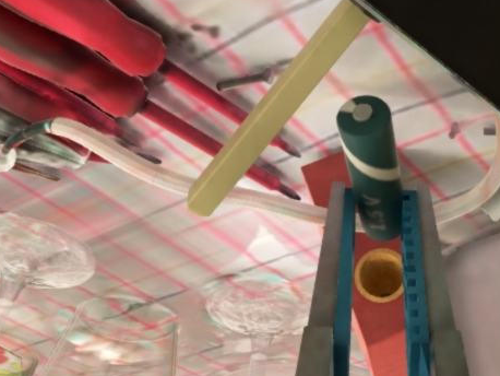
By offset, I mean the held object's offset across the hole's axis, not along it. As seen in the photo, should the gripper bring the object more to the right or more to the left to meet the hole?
It should bring it more to the left.
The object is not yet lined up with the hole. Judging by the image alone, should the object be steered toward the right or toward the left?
Toward the left
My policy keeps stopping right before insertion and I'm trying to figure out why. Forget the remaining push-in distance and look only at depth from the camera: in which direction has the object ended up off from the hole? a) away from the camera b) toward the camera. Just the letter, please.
b
